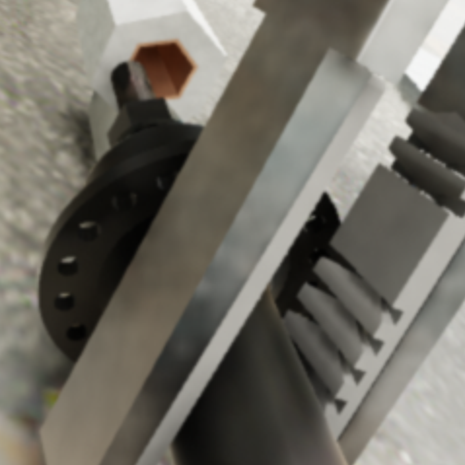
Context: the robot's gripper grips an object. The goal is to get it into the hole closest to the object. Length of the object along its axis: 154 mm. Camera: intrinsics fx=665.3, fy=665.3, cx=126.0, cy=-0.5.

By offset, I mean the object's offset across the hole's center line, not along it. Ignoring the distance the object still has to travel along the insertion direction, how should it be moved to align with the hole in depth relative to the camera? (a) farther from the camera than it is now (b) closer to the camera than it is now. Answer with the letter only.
a
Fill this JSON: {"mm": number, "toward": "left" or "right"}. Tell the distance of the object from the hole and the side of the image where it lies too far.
{"mm": 6.5, "toward": "left"}
